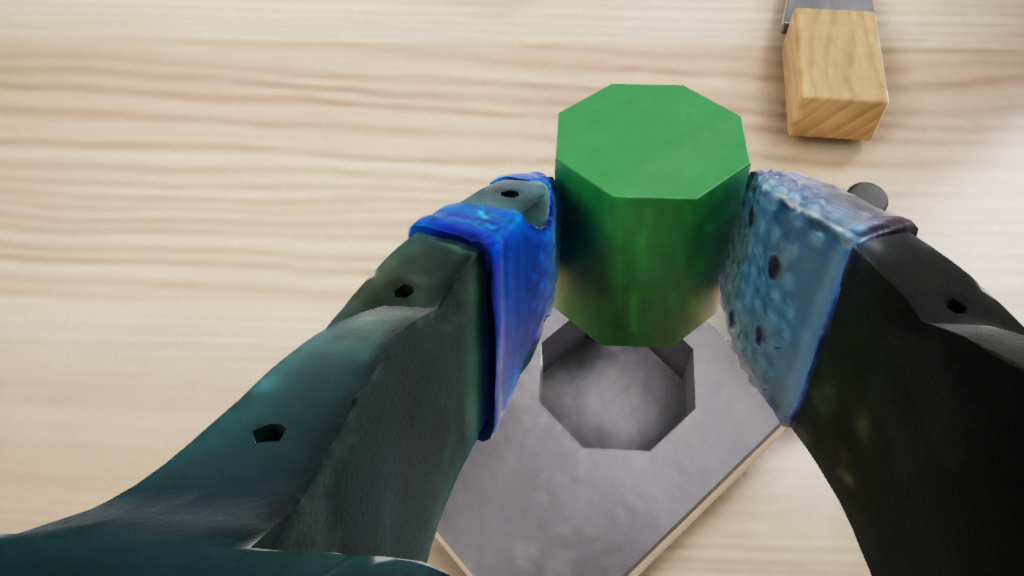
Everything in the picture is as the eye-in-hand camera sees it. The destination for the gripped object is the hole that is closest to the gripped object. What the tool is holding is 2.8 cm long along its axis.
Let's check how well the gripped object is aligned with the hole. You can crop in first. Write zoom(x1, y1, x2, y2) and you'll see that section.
zoom(380, 0, 940, 560)
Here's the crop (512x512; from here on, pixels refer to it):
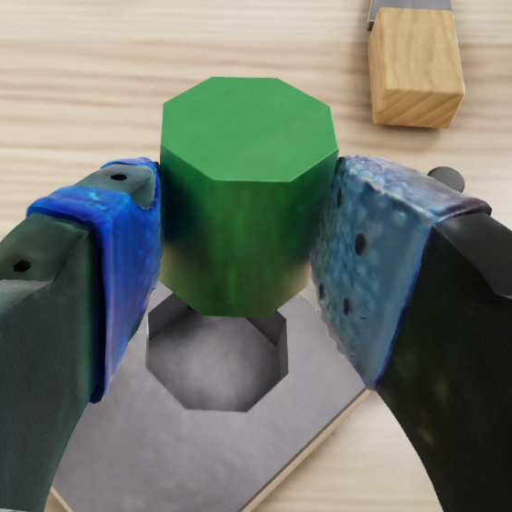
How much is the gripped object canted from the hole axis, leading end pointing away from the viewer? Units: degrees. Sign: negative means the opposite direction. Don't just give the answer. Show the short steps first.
Leading end at (231, 262)
20 mm back along its center line: (242, 168)
If it were straight, that would be at (243, 195)
The difference has a component of 29.3 px away from the viewer
At about 5.71 px/mm, that's 29.3 / 5.71 = 5.1 mm
Its top leans asin(5.1 / 20) = 15° that way, so its leading end points toward the viewer
=> -15
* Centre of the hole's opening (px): (216, 342)
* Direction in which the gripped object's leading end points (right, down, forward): [0.03, 0.68, 0.73]
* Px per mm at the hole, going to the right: 4.9
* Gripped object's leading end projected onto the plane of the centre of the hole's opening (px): (217, 342)
